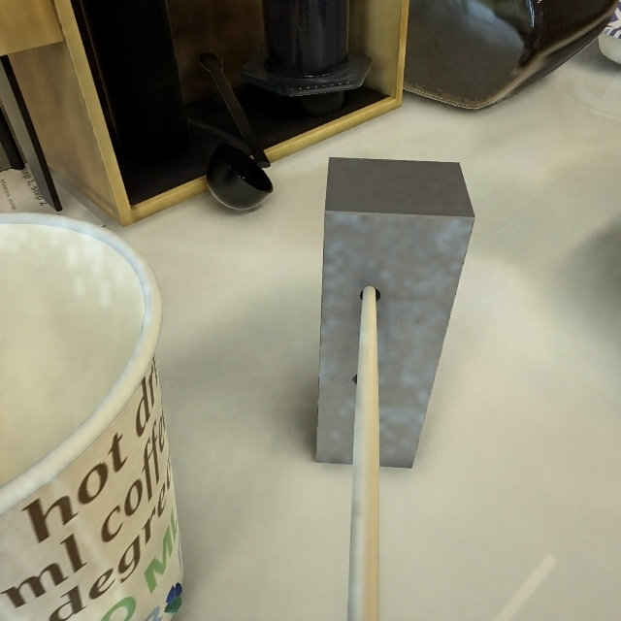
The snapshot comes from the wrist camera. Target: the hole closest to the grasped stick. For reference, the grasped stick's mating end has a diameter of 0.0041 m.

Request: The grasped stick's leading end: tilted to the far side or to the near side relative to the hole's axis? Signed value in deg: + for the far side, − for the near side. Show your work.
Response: Leading end at (369, 290)
50 mm back along its center line: (366, 445)
If it were straight, that would be at (373, 448)
The difference has a component of 2.2 px to the near side
At about 2.83 px/mm, that's 2.2 / 2.83 = 0.8 mm
Its rear end leans asin(0.8 / 50) = 1° that way, so its leading end points to the far side
Answer: 1
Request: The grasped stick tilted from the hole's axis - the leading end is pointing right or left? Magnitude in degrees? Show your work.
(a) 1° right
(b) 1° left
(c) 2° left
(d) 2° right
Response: Leading end at (369, 290)
50 mm back along its center line: (366, 445)
If it were straight, that would be at (373, 448)
The difference has a component of 6.7 px left
At about 4.93 px/mm, that's 6.7 / 4.93 = 1.4 mm
Its rear end leans asin(1.4 / 50) = 2° that way, so its leading end points right
Answer: d
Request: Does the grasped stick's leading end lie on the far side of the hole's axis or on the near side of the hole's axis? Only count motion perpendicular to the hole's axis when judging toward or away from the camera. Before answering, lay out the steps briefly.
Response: Leading end at (369, 290), hole at (370, 295)
Gap along the axis ≈ 0.2 mm
Pushed straight in, it lands at (369, 289)
Its miss has a component of 5.7 px to the near side
Scale that way ≈ 2.8 px/mm
Offset = 5.7 / 2.8 = 2.0 mm
Answer: near side
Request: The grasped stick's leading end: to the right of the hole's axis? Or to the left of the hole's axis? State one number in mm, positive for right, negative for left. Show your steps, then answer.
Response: Leading end at (369, 290), hole at (370, 295)
Gap along the axis ≈ 0.2 mm
Pushed straight in, it lands at (369, 289)
Its miss has a component of 0.9 px left
Scale that way ≈ 3.69 px/mm
Offset = 0.9 / 3.69 = 0.2 mm
Answer: -0.2
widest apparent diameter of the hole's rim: 21 px
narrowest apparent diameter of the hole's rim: 16 px
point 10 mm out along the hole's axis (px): (370, 320)
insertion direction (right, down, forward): [0.06, -0.67, 0.74]
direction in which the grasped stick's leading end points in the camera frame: [0.09, -0.66, 0.75]
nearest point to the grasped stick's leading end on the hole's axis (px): (370, 295)
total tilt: 2°
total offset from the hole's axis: 2.1 mm
